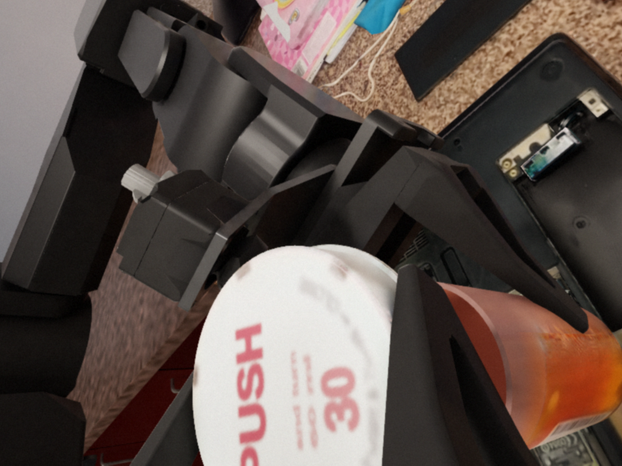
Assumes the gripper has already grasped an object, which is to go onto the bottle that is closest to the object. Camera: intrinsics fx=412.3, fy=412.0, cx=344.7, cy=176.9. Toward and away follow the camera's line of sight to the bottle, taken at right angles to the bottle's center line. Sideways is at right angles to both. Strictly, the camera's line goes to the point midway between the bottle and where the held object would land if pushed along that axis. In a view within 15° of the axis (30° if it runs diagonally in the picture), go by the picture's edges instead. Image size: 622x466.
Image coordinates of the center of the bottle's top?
x=428, y=370
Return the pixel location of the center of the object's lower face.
x=323, y=375
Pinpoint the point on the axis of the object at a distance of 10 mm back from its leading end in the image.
x=294, y=383
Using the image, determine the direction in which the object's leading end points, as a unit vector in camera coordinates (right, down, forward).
[0.56, 0.23, 0.79]
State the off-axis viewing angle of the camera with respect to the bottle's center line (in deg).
37°
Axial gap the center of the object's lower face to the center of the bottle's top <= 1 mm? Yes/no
no
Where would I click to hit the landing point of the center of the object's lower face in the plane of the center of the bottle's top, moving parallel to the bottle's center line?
x=427, y=368
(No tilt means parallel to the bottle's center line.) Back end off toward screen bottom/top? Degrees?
Toward screen bottom, 6°
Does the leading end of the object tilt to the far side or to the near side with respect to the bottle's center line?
far side
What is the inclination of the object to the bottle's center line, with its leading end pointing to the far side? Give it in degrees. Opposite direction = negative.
13
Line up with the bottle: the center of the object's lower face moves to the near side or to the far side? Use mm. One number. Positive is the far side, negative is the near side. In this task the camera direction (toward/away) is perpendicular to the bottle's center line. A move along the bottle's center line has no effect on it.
-0.2
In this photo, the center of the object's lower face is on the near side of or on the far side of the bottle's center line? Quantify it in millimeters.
far side, 0.2 mm
